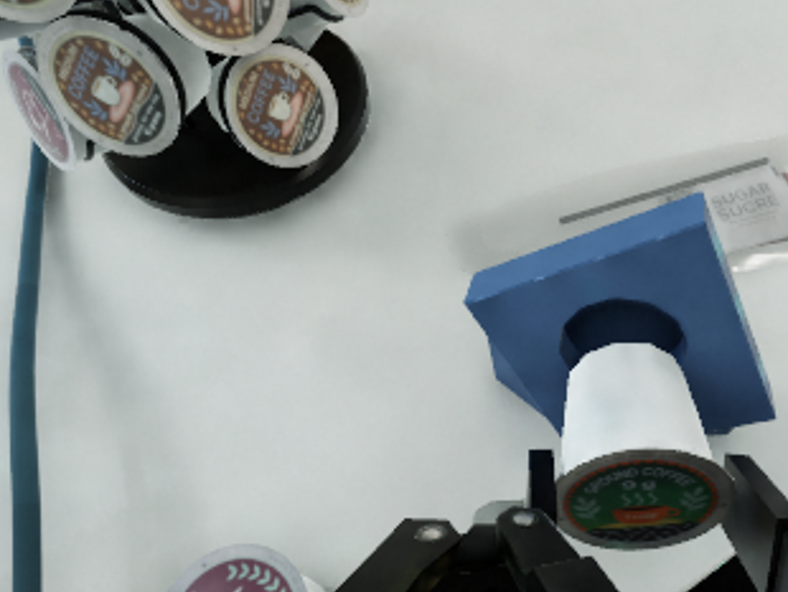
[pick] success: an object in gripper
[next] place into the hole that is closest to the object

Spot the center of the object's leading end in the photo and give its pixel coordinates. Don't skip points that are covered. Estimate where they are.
(624, 382)
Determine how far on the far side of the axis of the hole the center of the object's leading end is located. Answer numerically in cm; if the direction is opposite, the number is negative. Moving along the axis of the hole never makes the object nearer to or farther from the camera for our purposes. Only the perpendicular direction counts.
1.20
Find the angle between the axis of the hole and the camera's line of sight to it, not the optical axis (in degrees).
43
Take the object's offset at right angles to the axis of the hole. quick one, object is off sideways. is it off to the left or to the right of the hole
to the right
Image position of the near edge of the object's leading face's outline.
(627, 340)
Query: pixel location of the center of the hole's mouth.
(621, 348)
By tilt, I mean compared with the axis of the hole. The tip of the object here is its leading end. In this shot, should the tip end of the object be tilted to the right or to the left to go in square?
It should be tilted to the right.
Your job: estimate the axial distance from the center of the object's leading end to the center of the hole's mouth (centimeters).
0.30
